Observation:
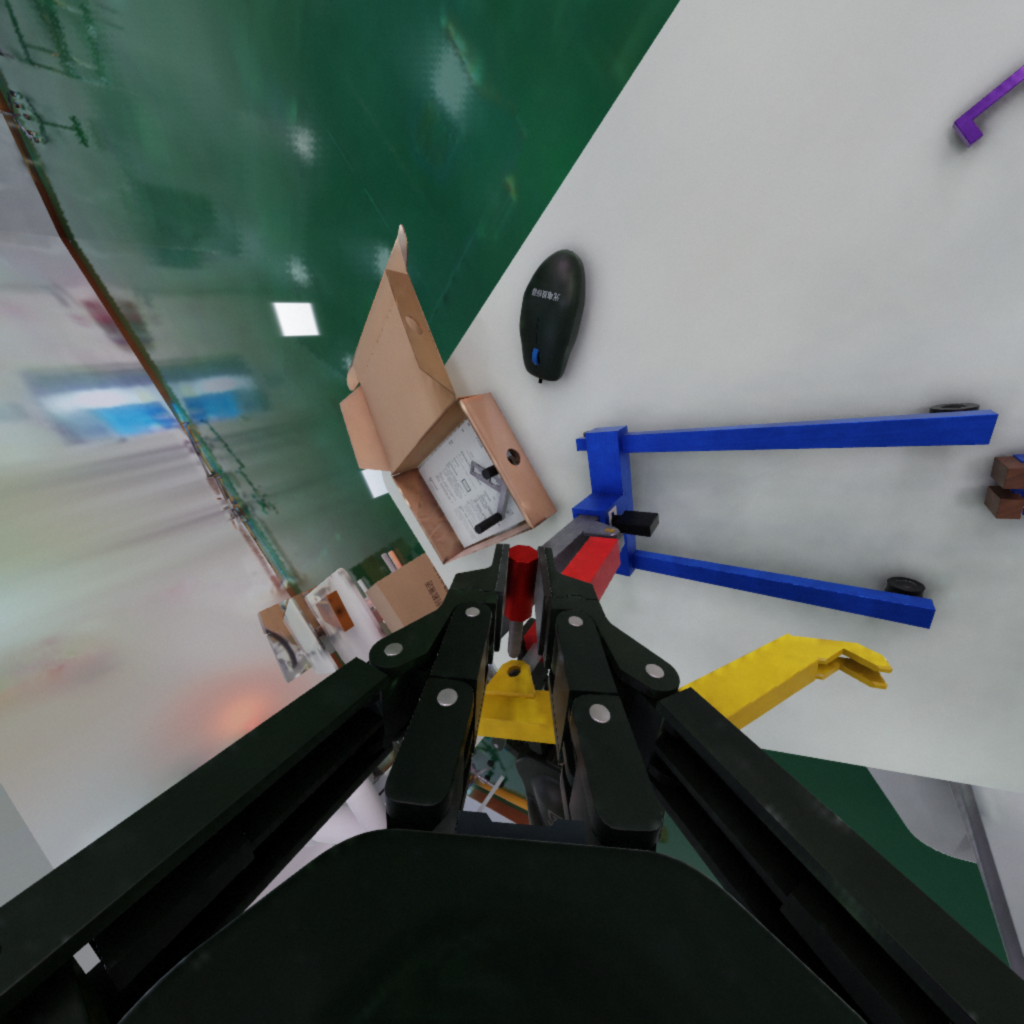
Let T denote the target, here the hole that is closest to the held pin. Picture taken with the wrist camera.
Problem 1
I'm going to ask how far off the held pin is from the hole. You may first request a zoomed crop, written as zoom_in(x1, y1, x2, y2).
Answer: zoom_in(470, 600, 570, 700)
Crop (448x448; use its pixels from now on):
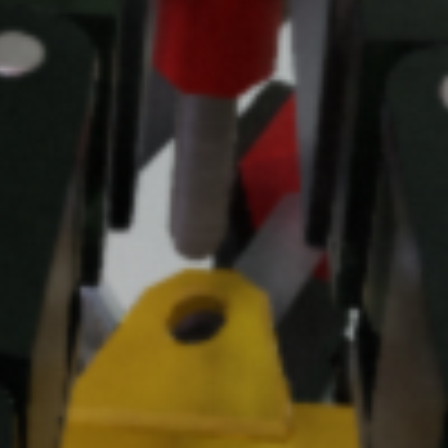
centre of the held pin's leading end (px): (195, 243)
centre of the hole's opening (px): (195, 315)
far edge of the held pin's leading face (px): (191, 222)
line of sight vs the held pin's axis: 41°
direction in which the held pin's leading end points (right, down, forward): [-0.06, 0.89, 0.44]

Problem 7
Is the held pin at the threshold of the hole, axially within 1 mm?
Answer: no
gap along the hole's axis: 12 mm
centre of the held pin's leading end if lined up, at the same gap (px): (175, 232)
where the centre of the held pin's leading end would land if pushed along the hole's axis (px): (215, 328)

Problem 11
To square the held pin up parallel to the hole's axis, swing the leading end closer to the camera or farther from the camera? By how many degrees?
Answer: 9° closer

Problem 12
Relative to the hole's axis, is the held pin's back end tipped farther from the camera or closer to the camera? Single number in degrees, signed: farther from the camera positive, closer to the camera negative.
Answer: -9

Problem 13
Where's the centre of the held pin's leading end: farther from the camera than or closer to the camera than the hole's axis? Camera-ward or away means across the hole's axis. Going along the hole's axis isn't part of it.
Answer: closer

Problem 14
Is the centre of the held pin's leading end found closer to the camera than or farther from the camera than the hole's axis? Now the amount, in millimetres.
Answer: 2 mm closer
